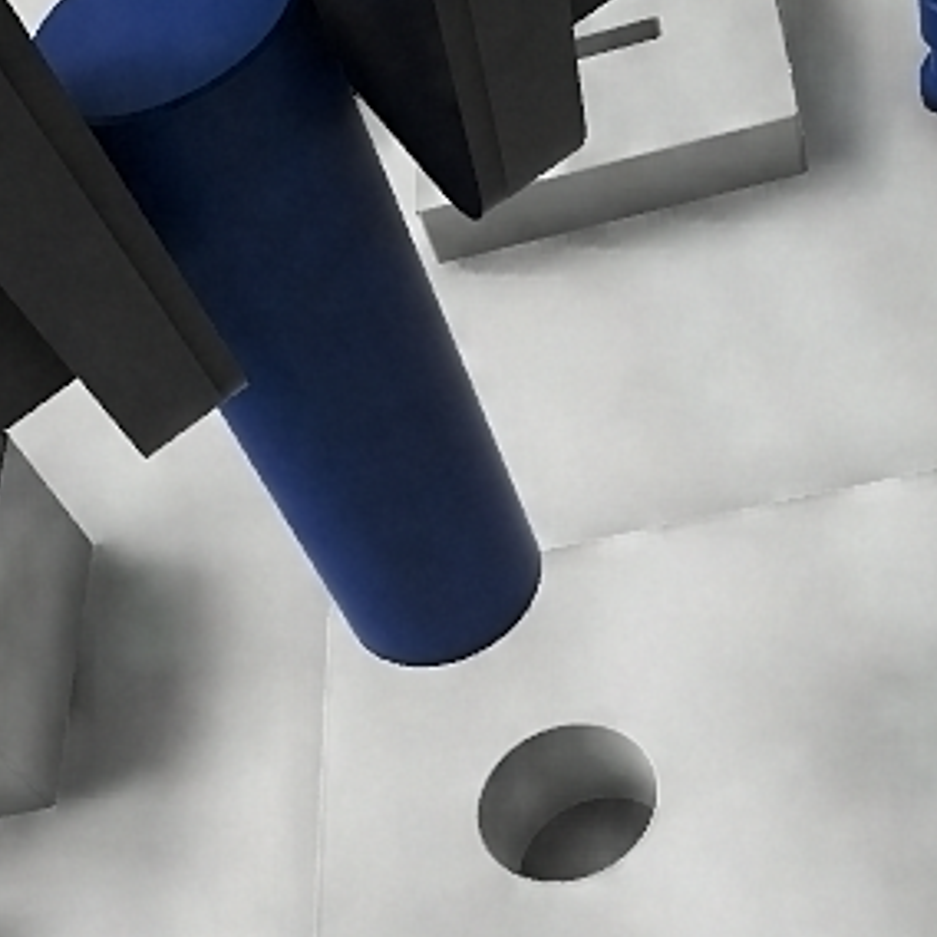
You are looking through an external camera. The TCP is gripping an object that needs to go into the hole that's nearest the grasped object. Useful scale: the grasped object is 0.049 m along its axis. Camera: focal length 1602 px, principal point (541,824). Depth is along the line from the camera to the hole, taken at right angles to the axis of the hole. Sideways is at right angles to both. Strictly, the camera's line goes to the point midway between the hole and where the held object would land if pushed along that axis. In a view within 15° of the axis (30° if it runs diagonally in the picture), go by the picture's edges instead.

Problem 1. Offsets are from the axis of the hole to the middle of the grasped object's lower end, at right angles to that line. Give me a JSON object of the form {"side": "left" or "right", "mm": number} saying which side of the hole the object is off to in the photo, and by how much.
{"side": "left", "mm": 1.1}

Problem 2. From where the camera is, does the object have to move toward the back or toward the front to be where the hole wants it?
front

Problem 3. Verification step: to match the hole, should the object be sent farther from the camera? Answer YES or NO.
NO
